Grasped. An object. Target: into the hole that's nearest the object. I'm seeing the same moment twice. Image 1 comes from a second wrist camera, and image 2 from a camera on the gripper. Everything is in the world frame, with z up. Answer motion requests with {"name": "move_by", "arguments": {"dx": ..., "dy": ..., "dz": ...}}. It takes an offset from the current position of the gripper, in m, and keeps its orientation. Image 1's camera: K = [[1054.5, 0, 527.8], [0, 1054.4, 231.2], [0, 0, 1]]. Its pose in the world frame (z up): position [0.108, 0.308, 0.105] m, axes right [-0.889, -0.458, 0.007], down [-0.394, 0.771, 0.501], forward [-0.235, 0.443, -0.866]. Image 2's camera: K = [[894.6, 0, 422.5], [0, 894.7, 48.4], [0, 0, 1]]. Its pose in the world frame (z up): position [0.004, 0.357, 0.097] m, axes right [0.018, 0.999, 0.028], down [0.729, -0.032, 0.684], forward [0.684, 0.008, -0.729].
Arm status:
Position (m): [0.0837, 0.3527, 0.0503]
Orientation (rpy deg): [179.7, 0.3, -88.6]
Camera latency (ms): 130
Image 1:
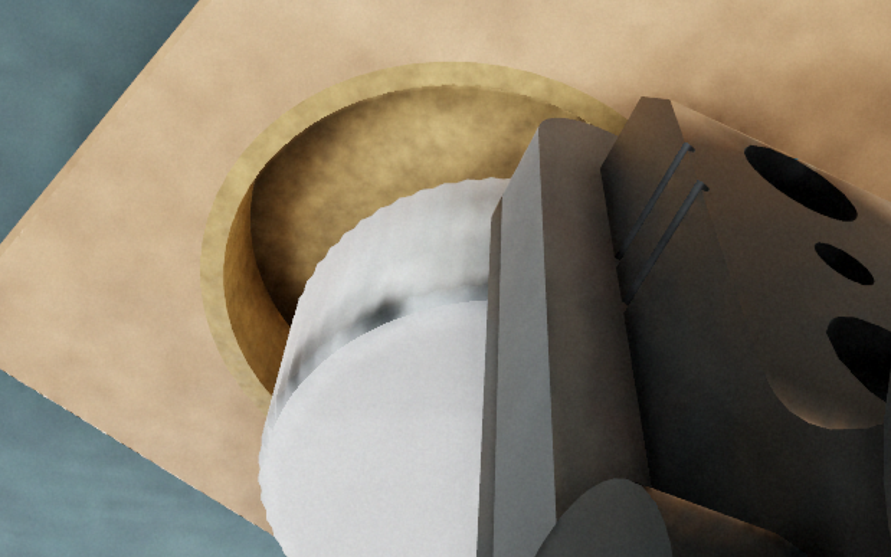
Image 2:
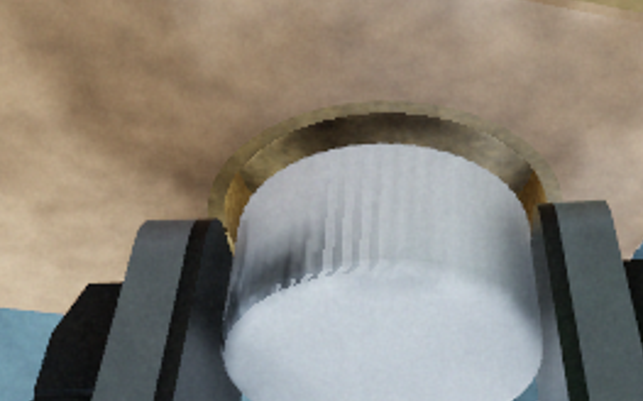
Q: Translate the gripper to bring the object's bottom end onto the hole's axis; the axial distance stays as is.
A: {"name": "move_by", "arguments": {"dx": 0.0037, "dy": 0.0000, "dz": 0.0000}}
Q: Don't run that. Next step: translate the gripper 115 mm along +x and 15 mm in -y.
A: {"name": "move_by", "arguments": {"dx": 0.1150, "dy": -0.0150, "dz": 0.0000}}
